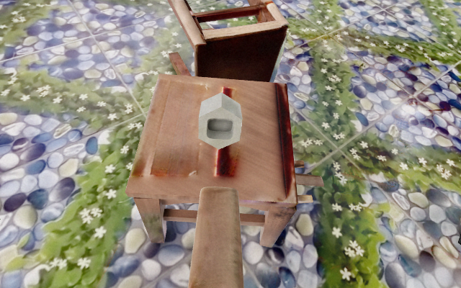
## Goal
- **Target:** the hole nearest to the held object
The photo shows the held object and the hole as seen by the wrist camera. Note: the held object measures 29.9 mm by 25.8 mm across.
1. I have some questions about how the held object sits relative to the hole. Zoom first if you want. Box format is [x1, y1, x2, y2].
[70, 38, 320, 288]
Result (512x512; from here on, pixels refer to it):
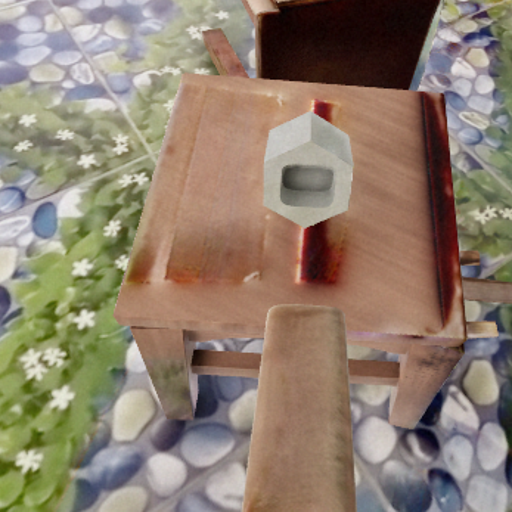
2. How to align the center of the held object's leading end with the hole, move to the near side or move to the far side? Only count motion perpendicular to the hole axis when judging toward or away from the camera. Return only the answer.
near side
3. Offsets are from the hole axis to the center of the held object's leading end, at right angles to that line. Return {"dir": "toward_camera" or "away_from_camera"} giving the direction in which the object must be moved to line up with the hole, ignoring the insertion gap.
{"dir": "toward_camera"}
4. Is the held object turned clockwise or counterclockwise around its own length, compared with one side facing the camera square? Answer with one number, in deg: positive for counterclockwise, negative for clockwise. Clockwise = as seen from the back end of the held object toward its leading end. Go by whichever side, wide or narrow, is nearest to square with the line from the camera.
-2
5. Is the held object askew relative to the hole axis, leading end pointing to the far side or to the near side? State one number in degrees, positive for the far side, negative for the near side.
0
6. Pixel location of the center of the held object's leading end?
(305, 325)
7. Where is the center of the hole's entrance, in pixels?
(307, 186)
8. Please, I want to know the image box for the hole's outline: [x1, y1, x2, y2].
[279, 164, 335, 207]
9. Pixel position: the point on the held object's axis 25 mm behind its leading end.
(303, 375)
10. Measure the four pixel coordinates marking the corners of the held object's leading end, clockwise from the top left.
(271, 300), (342, 304), (337, 347), (270, 344)
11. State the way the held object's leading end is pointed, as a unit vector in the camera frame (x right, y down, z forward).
[-0.02, -0.52, 0.85]
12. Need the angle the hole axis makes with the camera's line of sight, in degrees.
28
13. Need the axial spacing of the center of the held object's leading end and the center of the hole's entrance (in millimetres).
103.5
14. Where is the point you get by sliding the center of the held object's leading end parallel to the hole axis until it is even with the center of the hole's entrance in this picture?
(307, 195)
